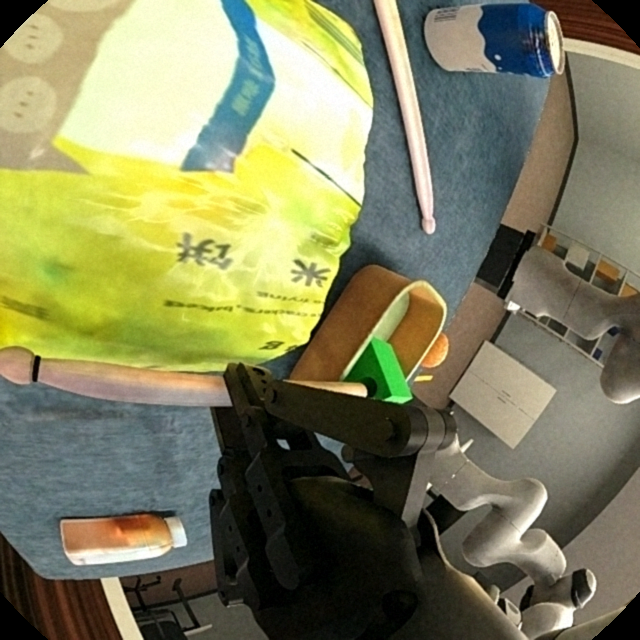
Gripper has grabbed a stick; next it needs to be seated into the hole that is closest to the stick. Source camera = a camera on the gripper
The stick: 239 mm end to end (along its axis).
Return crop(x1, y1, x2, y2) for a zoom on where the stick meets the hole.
crop(330, 340, 430, 440)
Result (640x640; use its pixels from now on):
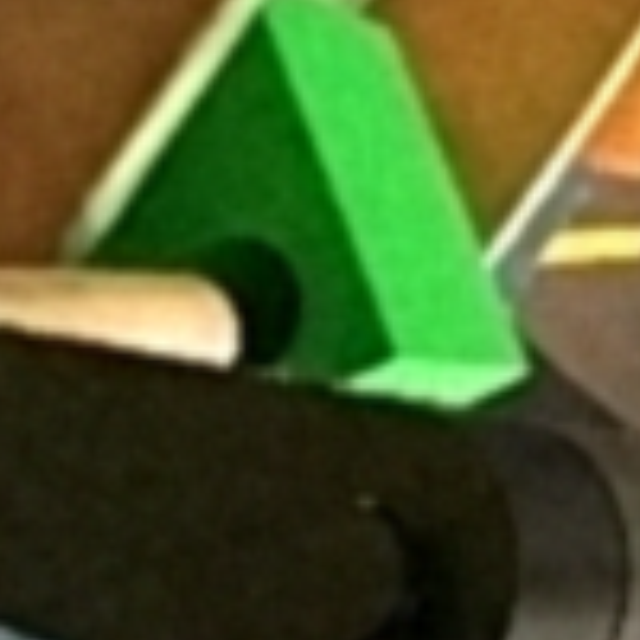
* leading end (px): (199, 333)
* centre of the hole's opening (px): (233, 309)
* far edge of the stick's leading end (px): (158, 327)
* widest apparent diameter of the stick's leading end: 98 px
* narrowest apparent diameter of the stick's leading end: 83 px
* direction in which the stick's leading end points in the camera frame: [0.64, 0.19, 0.74]
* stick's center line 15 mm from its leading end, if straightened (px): (137, 325)
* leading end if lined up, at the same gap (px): (189, 303)
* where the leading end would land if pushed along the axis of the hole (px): (243, 338)
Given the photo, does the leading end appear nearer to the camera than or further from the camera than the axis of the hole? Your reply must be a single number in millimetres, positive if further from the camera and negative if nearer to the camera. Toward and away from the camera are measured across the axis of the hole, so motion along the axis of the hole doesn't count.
-2.3
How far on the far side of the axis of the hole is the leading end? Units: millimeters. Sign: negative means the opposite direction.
-2.3
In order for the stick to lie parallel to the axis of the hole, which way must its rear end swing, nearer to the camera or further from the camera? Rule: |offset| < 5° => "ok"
ok
